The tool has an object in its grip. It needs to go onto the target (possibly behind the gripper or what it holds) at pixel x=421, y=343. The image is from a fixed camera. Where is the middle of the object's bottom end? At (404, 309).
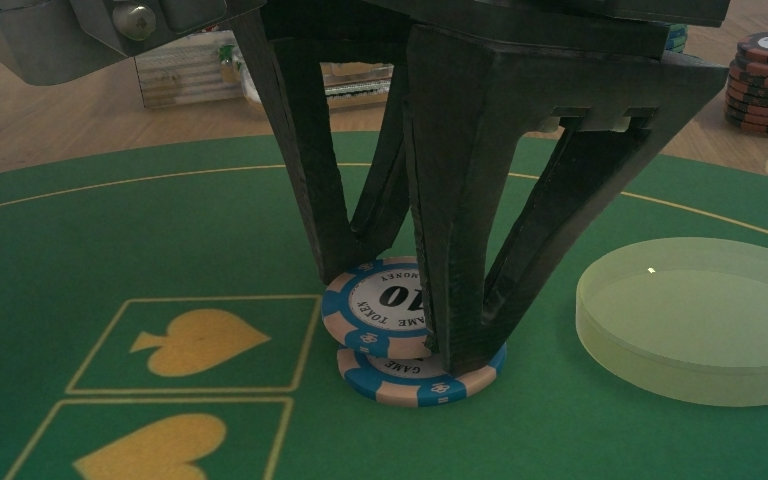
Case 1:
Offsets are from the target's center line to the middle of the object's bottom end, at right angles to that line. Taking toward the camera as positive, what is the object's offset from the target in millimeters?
-7.4 mm
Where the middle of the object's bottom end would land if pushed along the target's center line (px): (405, 327)
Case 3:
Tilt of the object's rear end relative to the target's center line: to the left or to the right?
Right
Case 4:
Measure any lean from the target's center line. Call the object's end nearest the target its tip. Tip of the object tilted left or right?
Left
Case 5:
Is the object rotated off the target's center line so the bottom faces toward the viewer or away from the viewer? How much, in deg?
3° away
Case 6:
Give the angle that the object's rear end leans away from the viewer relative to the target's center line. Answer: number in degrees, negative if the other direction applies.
-3
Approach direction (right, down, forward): [0.08, 0.89, 0.45]
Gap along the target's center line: 5.3 mm
